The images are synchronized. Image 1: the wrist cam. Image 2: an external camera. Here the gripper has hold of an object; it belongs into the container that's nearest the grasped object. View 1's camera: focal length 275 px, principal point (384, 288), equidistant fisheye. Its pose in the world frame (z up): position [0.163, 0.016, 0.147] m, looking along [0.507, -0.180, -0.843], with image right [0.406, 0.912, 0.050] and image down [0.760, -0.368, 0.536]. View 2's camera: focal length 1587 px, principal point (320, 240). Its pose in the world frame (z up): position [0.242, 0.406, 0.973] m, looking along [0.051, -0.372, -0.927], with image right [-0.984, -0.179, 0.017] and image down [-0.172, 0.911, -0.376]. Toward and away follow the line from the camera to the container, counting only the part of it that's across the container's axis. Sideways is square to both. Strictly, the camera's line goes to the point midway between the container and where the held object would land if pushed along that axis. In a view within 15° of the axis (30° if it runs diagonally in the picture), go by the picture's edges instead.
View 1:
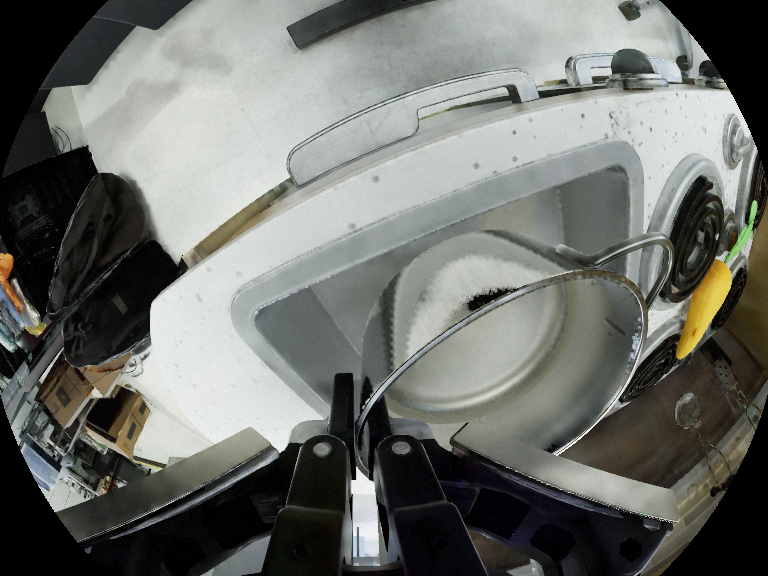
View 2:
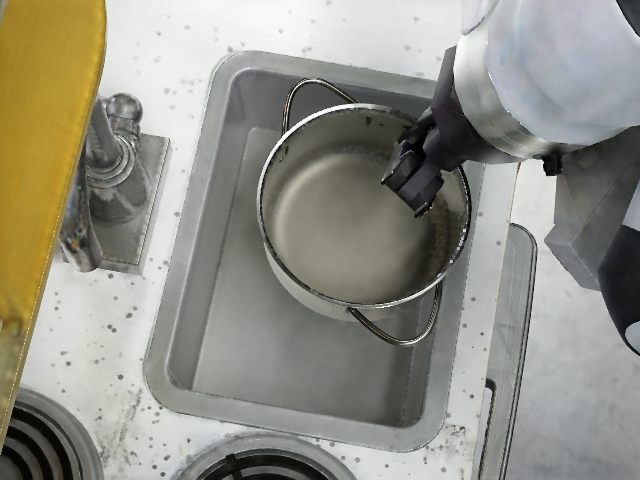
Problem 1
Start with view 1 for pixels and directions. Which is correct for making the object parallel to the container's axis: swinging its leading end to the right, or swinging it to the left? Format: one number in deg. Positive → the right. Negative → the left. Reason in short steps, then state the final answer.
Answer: Leading end at (472, 333)
50 mm back along its center line: (512, 405)
If it were straight, that would be at (504, 412)
The difference has a component of 10.0 px to the right
At about 2.43 px/mm, that's 10.0 / 2.43 = 4.1 mm
Its back end leans asin(4.1 / 50) = 5° that way, so its leading end points to the left
Answer: +5
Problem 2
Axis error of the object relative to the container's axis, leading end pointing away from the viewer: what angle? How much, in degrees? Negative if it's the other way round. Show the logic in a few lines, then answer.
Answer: Leading end at (472, 333)
50 mm back along its center line: (512, 405)
If it were straight, that would be at (504, 412)
The difference has a component of 2.6 px toward the viewer
At about 1.02 px/mm, that's 2.6 / 1.02 = 2.5 mm
Its back end leans asin(2.5 / 50) = 3° that way, so its leading end points away from the viewer
Answer: +3
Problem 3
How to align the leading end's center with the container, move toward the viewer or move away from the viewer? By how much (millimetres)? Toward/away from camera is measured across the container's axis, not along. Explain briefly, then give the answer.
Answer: View 1: leading end at (472, 333), container at (483, 345)
View 2: leading end at (355, 234), container at (323, 239)
Let g be the gap along the axis, d the offset away from view 1's camera, and s the offset to the right in view 1
s ≈ -2.9 mm
In view 1 it looks -8.0 mm out along the axis: 0.76 g + 0.64 d + 0.01 s = -8.0
In view 2 it looks 20.2 mm across the axis (right is positive): -1.0 d - 0.04 s = 20.2
Solving: g = 6.4 mm, d = -20.1 mm
Answer: 20.1 mm away
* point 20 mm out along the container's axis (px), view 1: (494, 370)
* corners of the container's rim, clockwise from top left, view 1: (243, 316), (628, 160), (611, 349), (371, 442)
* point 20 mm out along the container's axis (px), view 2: (324, 227)
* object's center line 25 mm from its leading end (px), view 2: (359, 222)
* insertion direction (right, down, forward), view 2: [-0.02, 0.38, 0.93]
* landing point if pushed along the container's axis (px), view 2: (355, 238)
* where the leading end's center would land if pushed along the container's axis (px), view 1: (469, 326)
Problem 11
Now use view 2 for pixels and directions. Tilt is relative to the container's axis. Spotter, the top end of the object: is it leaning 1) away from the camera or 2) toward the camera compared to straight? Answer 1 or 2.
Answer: 2
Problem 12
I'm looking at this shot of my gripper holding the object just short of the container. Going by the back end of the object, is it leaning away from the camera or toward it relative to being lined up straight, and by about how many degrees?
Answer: Toward the camera, 5°
